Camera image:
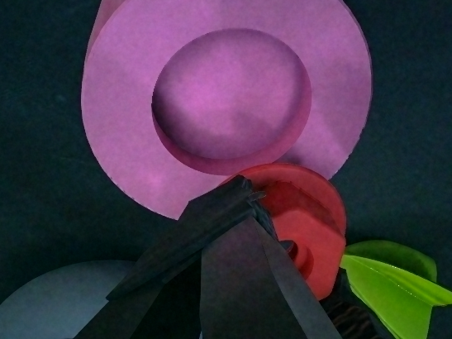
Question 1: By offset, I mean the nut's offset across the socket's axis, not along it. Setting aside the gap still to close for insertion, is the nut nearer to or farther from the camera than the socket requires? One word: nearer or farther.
farther
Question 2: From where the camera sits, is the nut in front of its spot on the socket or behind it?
behind
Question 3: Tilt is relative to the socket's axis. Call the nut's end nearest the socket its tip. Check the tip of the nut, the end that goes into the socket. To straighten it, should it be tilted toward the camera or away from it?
Toward the camera
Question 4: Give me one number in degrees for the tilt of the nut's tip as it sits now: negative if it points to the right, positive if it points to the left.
+2°
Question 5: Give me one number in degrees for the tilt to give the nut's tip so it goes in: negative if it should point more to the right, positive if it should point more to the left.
-2°
